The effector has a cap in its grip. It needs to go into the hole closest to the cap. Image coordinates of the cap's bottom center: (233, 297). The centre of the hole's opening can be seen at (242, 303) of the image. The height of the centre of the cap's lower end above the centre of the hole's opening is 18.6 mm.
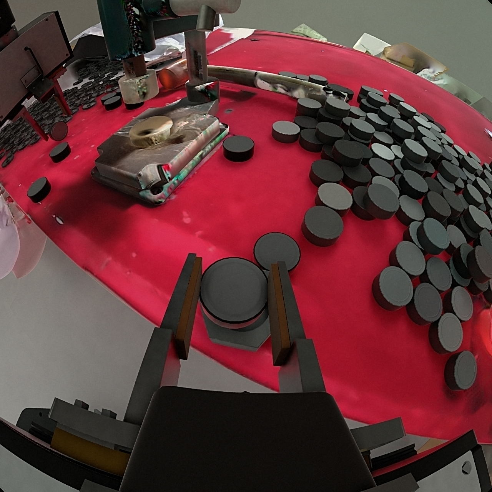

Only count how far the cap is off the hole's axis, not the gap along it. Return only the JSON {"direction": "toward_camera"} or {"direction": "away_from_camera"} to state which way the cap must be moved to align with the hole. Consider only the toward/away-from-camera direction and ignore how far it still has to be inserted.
{"direction": "away_from_camera"}
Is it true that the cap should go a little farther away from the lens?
Yes
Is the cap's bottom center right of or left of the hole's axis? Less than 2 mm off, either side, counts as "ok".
Left
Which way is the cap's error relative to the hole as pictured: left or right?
Left
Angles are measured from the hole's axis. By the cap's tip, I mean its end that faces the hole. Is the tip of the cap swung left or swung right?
It's swung left.
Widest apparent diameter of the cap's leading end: 64 px
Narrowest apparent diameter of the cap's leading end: 60 px
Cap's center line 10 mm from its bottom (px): (234, 291)
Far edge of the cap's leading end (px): (232, 268)
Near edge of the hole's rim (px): (243, 331)
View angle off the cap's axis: 19°
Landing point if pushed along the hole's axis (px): (233, 307)
